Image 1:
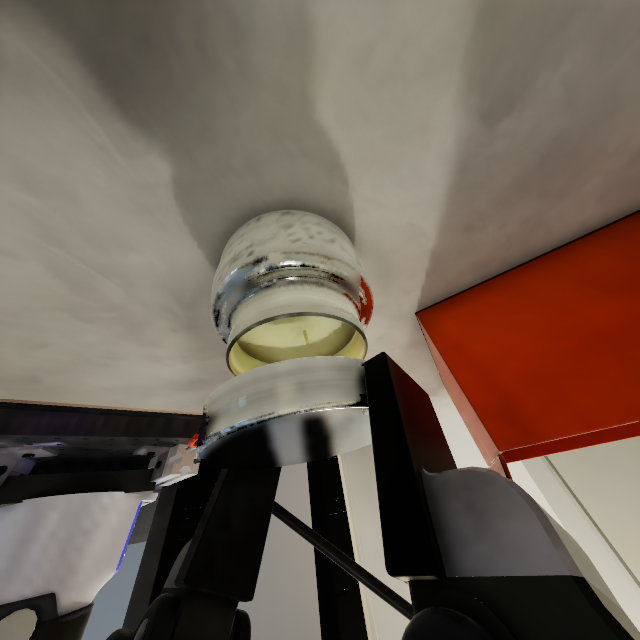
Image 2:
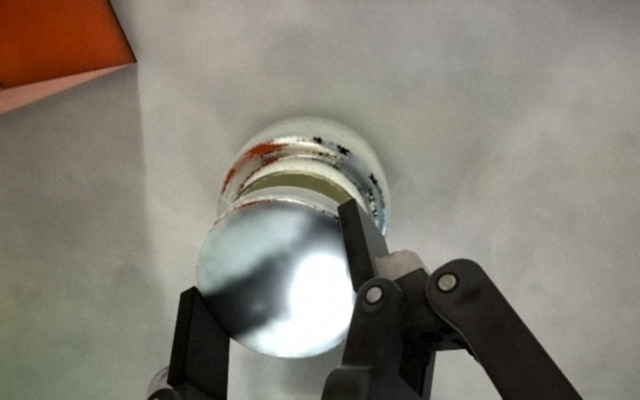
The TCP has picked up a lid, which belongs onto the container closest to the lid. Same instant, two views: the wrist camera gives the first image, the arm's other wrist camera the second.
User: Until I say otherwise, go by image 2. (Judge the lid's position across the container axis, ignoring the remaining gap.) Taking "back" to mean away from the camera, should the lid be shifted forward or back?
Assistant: forward
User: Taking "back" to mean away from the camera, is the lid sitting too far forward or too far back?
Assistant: too far back
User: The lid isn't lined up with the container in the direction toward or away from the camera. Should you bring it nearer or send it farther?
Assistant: Nearer
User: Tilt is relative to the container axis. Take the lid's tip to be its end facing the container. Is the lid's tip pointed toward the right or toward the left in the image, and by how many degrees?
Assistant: Toward the right, 2°
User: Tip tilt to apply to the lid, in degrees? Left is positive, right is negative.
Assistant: +2°
